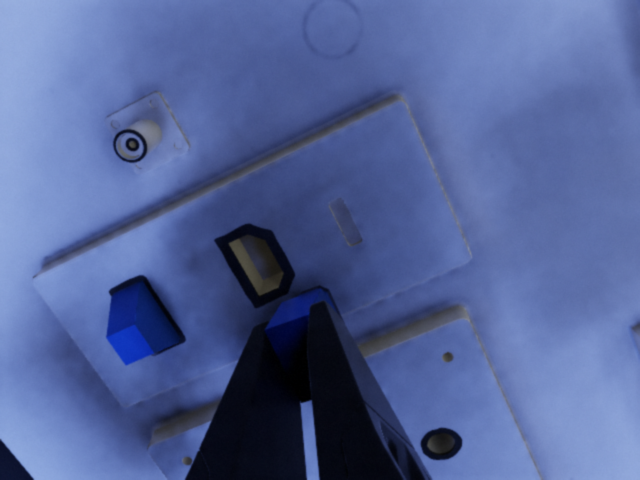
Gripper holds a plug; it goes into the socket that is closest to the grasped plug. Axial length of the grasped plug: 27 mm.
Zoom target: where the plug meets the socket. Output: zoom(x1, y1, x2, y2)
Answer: zoom(160, 150, 460, 450)
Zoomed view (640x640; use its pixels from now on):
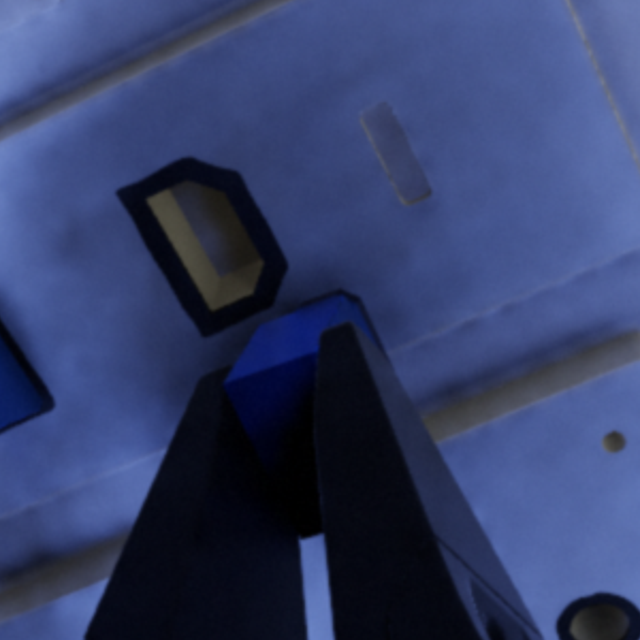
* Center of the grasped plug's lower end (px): (353, 348)
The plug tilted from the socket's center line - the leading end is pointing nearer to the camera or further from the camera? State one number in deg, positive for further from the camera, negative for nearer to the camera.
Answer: +1
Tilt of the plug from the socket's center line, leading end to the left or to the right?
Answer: Right
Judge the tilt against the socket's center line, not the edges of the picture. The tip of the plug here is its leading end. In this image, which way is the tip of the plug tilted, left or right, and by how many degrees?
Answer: Right, 11 degrees
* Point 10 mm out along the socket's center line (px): (200, 277)
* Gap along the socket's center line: 4.4 mm
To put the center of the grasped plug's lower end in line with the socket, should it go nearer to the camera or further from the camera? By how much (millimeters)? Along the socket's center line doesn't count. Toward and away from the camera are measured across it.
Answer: 10.1 mm nearer
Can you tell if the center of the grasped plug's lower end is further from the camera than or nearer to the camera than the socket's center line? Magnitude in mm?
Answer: 10.1 mm further
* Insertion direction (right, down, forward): [0.01, -0.36, 0.93]
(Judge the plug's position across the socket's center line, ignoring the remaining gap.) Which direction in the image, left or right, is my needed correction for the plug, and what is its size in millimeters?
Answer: Left, 20.5 mm
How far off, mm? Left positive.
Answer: -20.5 mm
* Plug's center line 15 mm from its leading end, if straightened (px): (352, 407)
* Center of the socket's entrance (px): (209, 245)
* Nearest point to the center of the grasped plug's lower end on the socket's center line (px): (205, 259)
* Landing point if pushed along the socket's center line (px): (353, 332)
